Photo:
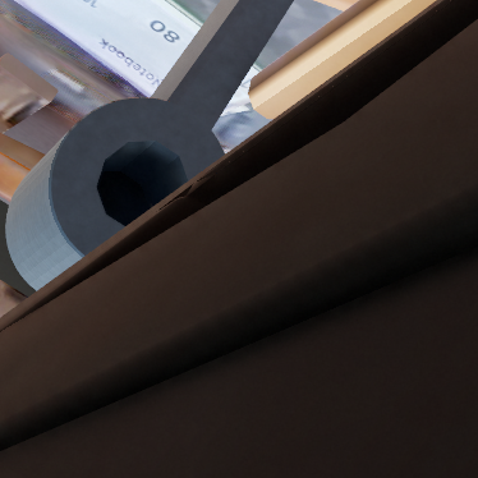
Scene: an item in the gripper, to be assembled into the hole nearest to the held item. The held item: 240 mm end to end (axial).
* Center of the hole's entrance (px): (143, 184)
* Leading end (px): (269, 96)
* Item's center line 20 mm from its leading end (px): (351, 39)
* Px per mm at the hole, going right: 8.6
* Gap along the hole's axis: 26.7 mm
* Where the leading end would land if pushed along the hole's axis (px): (206, 143)
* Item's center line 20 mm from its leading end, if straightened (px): (327, 53)
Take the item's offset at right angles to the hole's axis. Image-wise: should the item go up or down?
Down
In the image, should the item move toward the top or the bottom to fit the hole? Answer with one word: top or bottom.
bottom
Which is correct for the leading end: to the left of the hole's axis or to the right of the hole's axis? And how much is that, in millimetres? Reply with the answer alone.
7.0 mm right
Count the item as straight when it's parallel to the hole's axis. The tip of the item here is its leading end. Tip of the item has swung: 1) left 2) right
1
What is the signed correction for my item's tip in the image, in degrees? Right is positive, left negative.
7.0°
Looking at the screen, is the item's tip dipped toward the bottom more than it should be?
Yes
